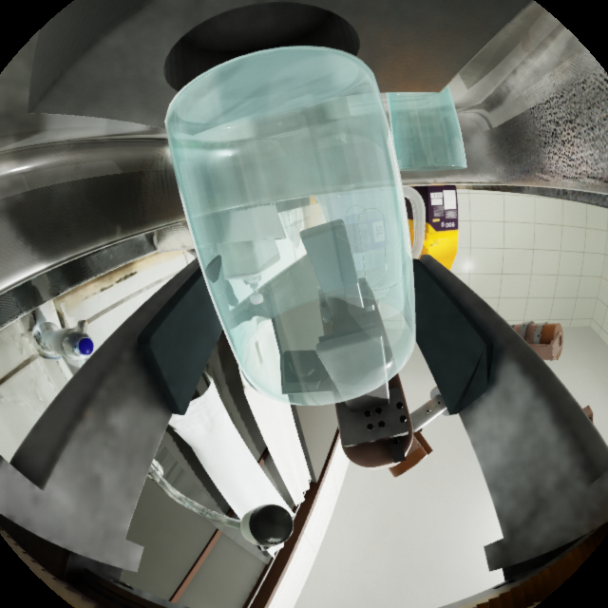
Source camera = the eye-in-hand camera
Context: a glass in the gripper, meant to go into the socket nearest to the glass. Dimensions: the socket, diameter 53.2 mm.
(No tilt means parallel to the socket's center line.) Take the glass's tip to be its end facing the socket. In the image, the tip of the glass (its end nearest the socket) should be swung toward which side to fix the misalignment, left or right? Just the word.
right
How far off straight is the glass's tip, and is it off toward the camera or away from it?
4°, toward the camera
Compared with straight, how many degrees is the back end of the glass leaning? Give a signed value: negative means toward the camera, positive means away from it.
+4°
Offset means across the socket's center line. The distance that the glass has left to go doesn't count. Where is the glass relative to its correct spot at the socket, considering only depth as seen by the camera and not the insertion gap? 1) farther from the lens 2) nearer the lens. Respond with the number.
2
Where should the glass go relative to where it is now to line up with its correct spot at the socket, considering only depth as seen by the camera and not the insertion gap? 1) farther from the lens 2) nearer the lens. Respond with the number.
1
